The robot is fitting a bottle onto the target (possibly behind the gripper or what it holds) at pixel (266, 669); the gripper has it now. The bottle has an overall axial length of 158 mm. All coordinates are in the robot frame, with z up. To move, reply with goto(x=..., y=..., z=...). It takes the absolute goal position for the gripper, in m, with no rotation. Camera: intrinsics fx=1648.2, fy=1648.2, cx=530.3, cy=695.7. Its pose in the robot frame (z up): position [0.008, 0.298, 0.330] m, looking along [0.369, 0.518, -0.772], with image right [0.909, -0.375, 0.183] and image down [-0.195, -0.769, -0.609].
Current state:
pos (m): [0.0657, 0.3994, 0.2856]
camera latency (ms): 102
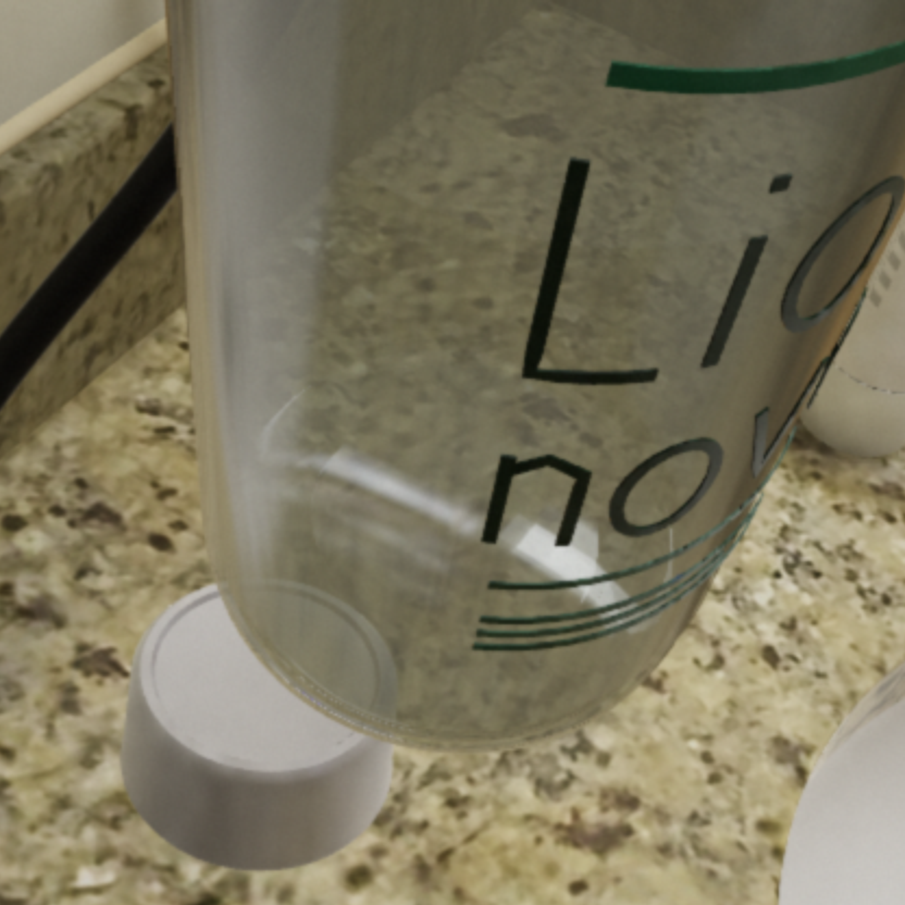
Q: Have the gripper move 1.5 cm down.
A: goto(x=0.0657, y=0.3994, z=0.2706)

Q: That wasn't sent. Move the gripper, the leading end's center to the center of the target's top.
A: goto(x=0.0489, y=0.4101, z=0.2541)
